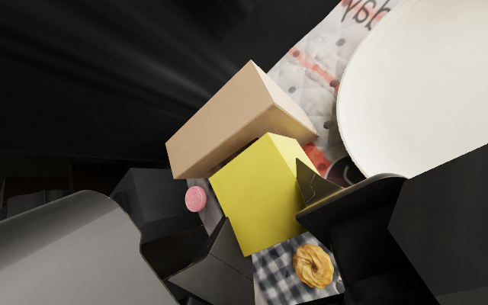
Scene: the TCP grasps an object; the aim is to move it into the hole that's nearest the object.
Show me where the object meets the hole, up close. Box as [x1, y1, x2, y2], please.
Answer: [130, 30, 380, 280]
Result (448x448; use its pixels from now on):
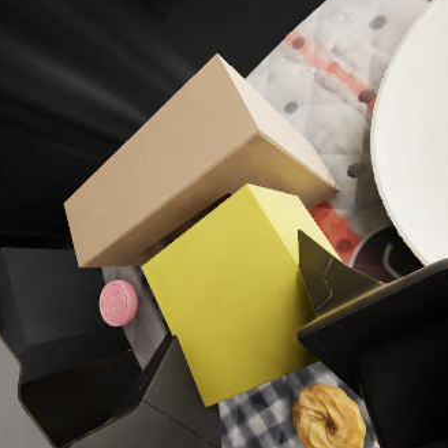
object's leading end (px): x=225, y=228
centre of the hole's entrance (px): x=213, y=231
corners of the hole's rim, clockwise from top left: x=135, y=256, x=227, y=192, x=282, y=209, x=205, y=256
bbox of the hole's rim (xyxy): [135, 192, 282, 256]
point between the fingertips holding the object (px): x=244, y=278
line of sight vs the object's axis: 76 degrees
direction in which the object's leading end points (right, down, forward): [-0.47, -0.83, 0.30]
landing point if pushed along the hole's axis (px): x=219, y=213

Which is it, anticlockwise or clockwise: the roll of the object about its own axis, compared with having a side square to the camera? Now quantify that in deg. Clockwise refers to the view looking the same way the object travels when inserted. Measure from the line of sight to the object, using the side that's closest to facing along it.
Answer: 25 degrees anticlockwise

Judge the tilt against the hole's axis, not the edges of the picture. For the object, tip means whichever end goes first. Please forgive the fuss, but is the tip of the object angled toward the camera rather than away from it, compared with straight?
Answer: Yes

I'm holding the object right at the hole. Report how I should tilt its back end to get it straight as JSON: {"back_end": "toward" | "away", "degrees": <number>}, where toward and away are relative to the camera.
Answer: {"back_end": "toward", "degrees": 3}

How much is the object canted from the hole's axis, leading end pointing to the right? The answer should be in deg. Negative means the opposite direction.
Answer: -6

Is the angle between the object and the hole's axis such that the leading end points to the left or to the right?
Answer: left

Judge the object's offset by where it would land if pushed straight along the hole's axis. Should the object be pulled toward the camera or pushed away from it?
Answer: pushed
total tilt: 7 degrees
